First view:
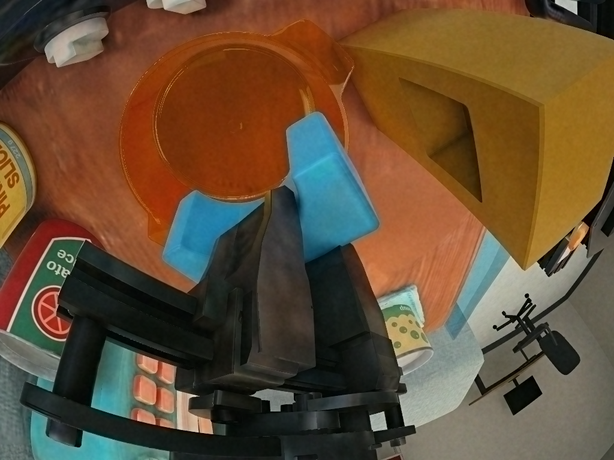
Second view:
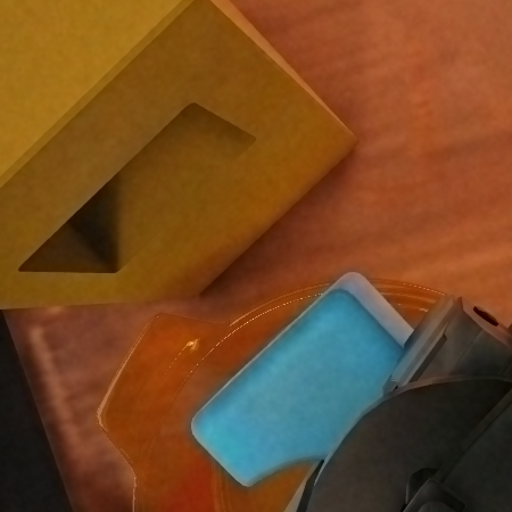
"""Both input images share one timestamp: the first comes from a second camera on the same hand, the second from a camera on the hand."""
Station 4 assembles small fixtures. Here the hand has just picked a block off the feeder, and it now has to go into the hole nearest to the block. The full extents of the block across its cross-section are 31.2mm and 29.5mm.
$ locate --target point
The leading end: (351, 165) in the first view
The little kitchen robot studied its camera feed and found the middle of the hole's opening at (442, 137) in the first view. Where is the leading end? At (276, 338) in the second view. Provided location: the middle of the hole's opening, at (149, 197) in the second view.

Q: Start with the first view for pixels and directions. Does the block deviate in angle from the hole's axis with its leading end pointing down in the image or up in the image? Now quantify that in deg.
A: 5° down
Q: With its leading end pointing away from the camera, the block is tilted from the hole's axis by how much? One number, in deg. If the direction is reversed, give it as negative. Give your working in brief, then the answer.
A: If it were straight, the block would be seen about 86° from end-on
It's seen about 93° from end-on
Its back end leans 93 - 86 = 7° farther from the camera, so its leading end points closer to the camera
So: -7
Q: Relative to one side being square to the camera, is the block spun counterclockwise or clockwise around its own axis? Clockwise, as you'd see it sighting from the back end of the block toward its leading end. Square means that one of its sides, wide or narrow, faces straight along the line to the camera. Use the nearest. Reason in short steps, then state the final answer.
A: Across its leading end, its midline runs from (327, 126) to (369, 197)
Square to the camera, that would run from (327, 121) to (374, 209)
So it's rolled about 35° clockwise
So: clockwise
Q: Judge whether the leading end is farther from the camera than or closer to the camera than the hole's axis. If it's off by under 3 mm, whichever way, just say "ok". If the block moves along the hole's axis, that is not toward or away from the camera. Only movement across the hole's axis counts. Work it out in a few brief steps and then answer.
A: The first view: leading end at (351, 165), hole at (442, 137)
The second view: leading end at (276, 338), hole at (149, 197)
Let g be the gap along the axis, d the offset away from the first view's camera, and s the offset downward in the first view
s ≈ -7.2 mm
In the first view it looks 27.6 mm out along the axis: 0.92 g + 0.39 d + 0.02 s = 27.6
In the second view it looks 0.0 mm across the axis (right is positive): 0.77 d + 0.64 s = 0.0
Solving: g = 27.6 mm, d = 6.0 mm
So: farther
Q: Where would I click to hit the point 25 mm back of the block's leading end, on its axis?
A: (282, 202)
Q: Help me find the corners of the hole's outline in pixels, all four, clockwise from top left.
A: (397, 76), (467, 106), (482, 204), (427, 155)
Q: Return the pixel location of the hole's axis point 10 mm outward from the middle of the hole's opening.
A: (416, 153)
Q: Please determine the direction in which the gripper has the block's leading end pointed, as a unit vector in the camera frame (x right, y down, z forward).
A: [0.85, -0.43, -0.30]
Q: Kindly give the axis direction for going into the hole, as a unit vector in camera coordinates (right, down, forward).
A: [0.83, -0.52, -0.20]
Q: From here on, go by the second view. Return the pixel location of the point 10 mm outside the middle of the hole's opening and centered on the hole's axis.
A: (193, 246)
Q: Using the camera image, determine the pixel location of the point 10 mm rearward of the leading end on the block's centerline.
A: (319, 383)
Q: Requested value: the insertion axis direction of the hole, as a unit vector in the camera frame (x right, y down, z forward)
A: [-0.68, -0.73, 0.06]
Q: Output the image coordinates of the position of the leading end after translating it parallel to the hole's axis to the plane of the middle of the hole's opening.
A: (162, 212)
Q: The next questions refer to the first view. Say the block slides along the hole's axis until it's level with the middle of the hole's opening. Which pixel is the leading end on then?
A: (423, 120)
